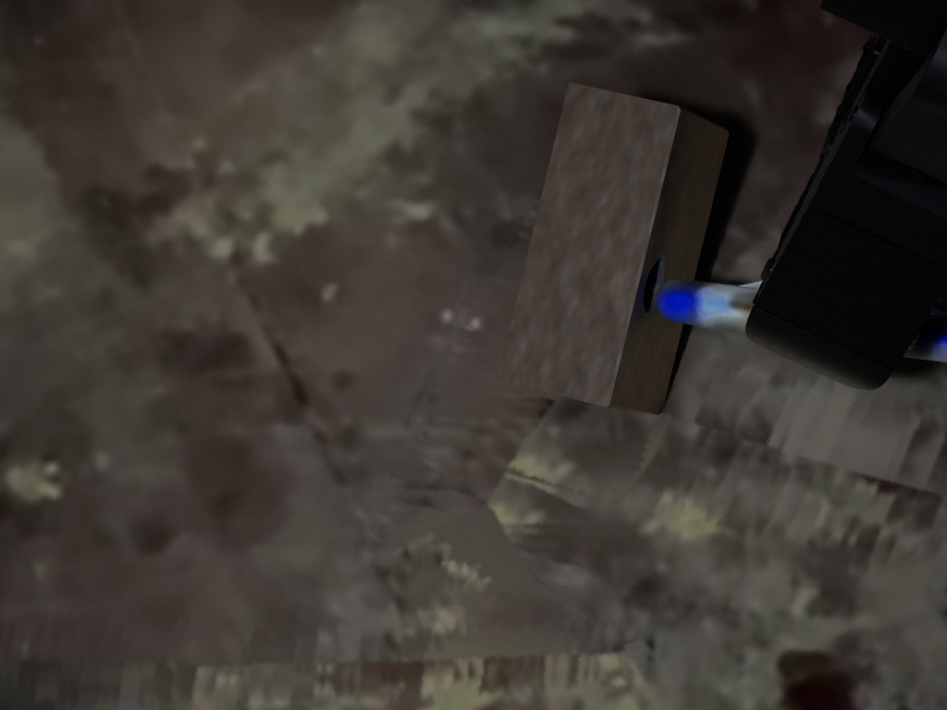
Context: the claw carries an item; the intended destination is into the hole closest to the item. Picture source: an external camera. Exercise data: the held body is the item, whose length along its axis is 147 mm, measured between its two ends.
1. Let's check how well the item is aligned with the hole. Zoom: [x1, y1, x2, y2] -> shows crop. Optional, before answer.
[600, 200, 750, 350]
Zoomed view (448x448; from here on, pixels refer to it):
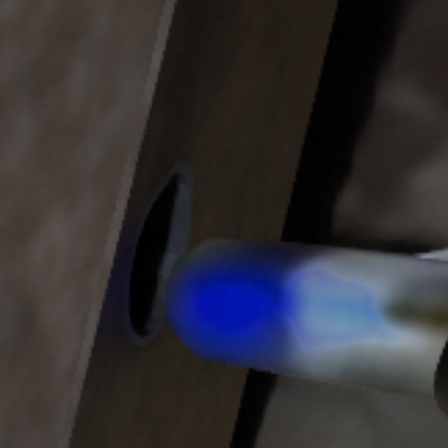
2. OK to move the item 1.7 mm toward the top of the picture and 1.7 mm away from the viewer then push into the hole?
Not yet. That move goes the wrong way. Tilt the item's back end 5 deg toward the bottom of the picture and 6 deg away from the viewer, pivoting on its leading end. Move the item 1.7 mm toward the top of the picture and 1.7 mm toward the viewer. Then slide it straight in.
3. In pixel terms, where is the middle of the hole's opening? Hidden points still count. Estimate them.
(158, 261)
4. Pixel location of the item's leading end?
(181, 293)
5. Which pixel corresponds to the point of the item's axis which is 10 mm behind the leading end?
(327, 315)
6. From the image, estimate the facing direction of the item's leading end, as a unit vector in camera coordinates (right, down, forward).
[-0.90, -0.14, 0.40]
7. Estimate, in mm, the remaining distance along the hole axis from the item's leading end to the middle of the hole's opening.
1.5 mm
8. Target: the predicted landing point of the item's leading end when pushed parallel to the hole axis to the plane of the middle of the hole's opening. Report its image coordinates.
(158, 288)
